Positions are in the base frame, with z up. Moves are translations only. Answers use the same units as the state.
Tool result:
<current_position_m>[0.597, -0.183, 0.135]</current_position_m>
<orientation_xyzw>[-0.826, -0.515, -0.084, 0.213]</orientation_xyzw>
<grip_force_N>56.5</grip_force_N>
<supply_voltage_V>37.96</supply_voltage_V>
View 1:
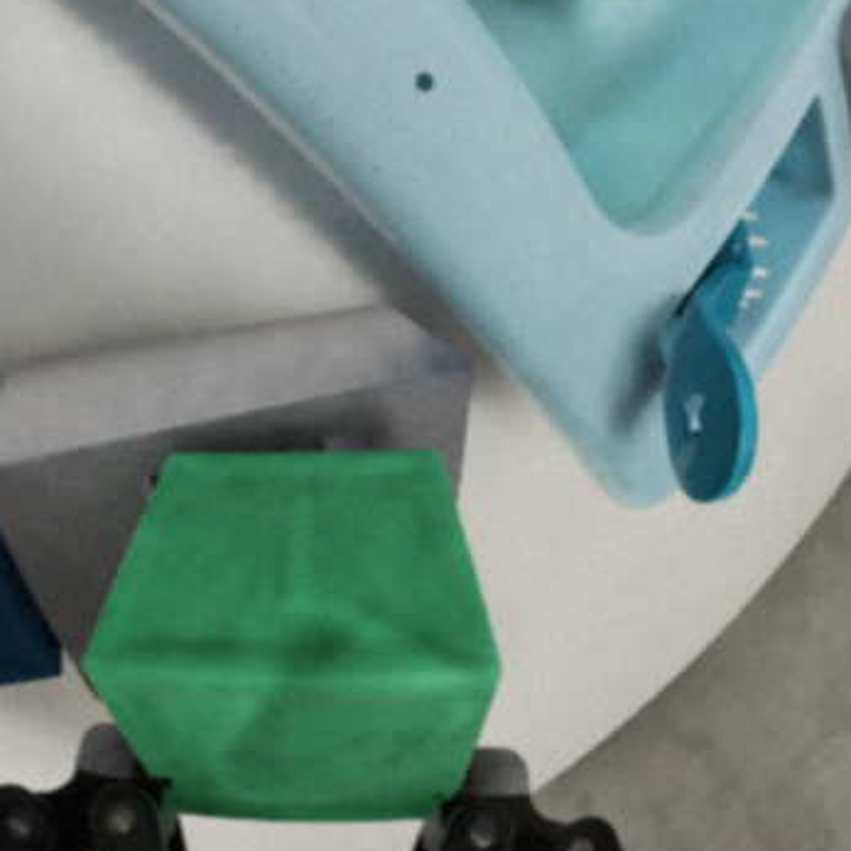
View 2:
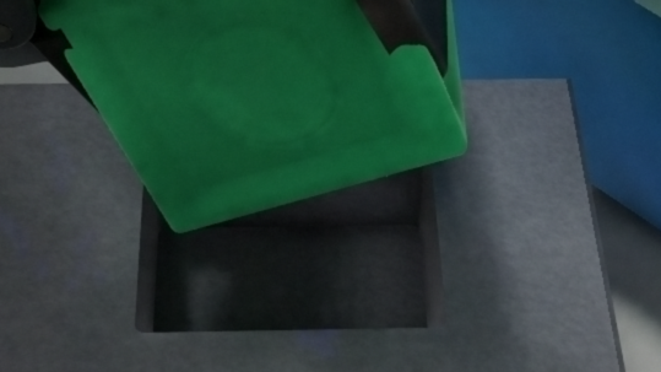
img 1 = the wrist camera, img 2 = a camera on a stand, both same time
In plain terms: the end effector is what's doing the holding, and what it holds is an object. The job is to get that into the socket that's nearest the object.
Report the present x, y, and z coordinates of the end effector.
[0.597, -0.183, 0.135]
